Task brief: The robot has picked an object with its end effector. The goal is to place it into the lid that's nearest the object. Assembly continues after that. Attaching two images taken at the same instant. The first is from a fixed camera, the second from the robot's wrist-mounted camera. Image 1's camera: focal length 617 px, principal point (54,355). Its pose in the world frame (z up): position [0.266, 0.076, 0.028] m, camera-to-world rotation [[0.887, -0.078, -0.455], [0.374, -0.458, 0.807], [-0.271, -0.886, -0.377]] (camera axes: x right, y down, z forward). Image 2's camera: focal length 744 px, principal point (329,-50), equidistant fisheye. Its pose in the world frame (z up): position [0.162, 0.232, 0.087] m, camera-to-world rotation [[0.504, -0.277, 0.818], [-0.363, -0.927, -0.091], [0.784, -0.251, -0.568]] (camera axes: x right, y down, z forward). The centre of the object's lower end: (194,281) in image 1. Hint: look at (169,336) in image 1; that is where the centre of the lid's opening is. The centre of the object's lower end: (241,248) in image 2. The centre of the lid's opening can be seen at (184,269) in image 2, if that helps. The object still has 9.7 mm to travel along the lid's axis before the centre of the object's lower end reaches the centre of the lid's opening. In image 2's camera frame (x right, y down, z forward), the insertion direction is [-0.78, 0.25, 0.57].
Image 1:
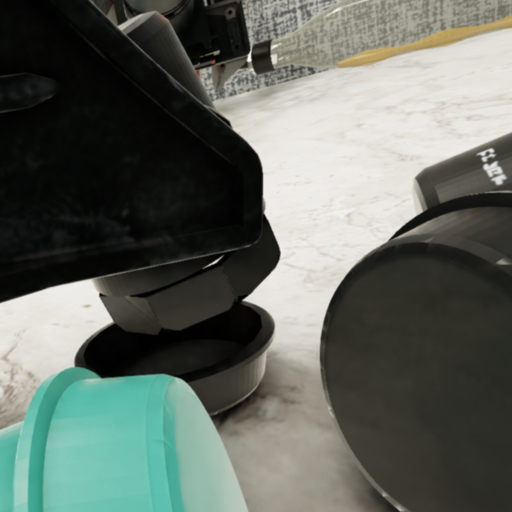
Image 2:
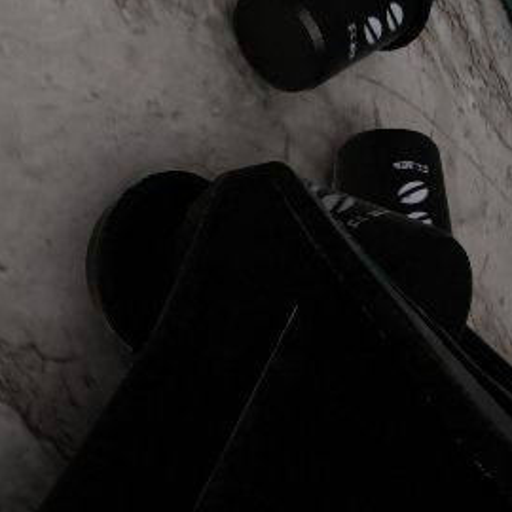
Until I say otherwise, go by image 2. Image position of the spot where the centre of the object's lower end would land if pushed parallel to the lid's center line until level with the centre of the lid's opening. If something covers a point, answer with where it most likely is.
(204,247)
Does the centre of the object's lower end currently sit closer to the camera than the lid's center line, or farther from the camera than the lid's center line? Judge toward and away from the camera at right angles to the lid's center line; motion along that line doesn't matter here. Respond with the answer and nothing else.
Farther
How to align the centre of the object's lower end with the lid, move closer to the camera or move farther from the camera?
Closer
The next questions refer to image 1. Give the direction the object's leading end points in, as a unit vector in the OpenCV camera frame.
[0.50, 0.77, 0.41]
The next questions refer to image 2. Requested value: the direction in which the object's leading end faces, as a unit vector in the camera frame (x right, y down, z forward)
[-0.72, 0.03, 0.69]
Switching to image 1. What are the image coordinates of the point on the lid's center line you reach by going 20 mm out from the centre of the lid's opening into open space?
(146,231)
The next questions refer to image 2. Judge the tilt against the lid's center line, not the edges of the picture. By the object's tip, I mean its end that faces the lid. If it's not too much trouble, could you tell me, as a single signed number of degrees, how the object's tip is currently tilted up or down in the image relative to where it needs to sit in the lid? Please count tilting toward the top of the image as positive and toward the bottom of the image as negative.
+14°
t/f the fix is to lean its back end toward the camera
false
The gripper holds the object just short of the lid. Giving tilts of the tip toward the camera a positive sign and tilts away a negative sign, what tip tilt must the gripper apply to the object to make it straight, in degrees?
+4°
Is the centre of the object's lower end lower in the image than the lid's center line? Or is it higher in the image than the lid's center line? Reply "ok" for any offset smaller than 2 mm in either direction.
Higher
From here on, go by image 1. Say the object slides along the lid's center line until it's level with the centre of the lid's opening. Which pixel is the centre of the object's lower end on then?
(205,331)
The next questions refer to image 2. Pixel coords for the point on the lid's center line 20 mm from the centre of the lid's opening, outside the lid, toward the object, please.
(264,273)
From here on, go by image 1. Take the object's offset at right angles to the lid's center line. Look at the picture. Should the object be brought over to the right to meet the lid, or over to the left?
left
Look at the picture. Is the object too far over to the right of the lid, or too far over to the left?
right
